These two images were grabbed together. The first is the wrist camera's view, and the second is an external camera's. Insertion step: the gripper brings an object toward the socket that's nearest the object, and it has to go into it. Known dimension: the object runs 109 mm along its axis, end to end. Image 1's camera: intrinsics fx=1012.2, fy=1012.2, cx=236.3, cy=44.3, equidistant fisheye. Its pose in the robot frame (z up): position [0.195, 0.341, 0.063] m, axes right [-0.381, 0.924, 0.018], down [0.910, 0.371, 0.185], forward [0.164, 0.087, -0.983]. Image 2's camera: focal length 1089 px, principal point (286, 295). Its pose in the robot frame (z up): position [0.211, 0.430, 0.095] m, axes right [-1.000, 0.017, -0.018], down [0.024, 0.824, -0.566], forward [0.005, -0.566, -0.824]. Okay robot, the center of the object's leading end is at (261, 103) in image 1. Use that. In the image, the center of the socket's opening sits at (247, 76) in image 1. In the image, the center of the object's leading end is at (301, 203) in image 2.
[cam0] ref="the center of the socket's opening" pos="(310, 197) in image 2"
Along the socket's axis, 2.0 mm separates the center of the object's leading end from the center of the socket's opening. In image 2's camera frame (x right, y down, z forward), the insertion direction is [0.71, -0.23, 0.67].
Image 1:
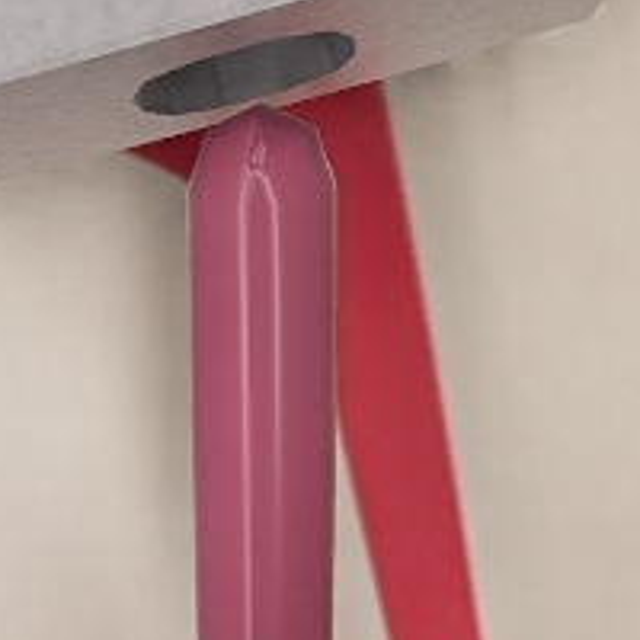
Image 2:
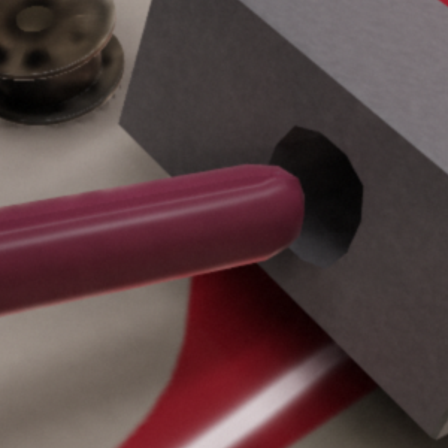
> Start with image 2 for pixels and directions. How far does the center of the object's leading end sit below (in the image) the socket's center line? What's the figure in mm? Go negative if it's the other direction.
0.4
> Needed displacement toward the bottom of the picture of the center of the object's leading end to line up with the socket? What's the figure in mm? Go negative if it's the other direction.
-0.4
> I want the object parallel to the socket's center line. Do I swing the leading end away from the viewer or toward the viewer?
Away
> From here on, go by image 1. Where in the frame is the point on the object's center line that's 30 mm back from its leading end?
(265, 522)
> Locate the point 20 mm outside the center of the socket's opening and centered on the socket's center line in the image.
(324, 368)
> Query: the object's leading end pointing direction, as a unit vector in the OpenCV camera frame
[-0.01, -1.00, 0.04]
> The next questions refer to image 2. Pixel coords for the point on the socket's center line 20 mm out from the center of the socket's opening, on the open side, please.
(177, 230)
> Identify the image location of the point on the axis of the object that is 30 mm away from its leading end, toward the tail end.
(46, 253)
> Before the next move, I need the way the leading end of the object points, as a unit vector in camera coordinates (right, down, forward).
[0.90, -0.21, 0.39]
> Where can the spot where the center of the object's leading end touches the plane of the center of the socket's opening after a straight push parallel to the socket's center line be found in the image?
(313, 200)
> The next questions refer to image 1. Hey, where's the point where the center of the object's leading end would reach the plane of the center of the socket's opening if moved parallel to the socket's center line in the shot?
(254, 75)
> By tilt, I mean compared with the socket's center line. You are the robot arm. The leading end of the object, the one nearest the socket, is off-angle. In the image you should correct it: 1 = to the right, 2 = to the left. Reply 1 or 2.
2
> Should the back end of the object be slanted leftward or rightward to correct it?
It should be slanted rightward.
